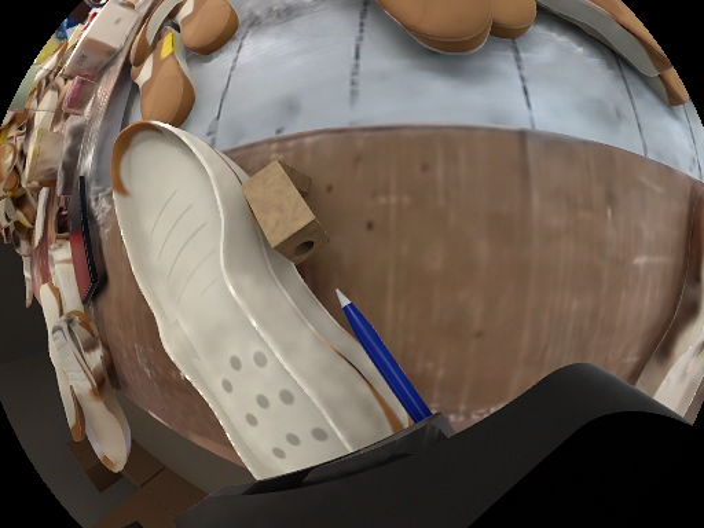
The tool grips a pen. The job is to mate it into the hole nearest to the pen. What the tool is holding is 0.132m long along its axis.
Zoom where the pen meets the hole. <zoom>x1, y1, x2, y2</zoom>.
<zoom>260, 210, 430, 380</zoom>
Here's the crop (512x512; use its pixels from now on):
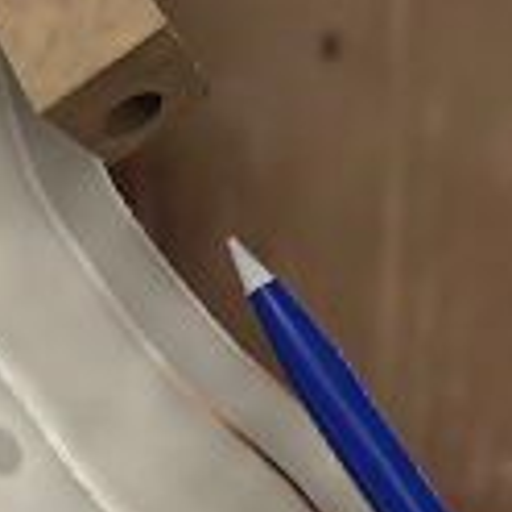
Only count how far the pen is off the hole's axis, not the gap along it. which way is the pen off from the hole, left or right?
right
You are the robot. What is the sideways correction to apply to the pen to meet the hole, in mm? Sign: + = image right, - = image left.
-2.5 mm
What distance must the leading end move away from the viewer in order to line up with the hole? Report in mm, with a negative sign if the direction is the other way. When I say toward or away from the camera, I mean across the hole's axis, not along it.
-1.9
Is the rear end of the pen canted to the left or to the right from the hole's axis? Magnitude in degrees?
0°
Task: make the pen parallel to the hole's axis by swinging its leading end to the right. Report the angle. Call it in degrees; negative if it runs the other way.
0
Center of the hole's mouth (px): (132,115)
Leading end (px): (230,239)
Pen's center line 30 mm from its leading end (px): (353,428)
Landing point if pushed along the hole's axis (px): (149,110)
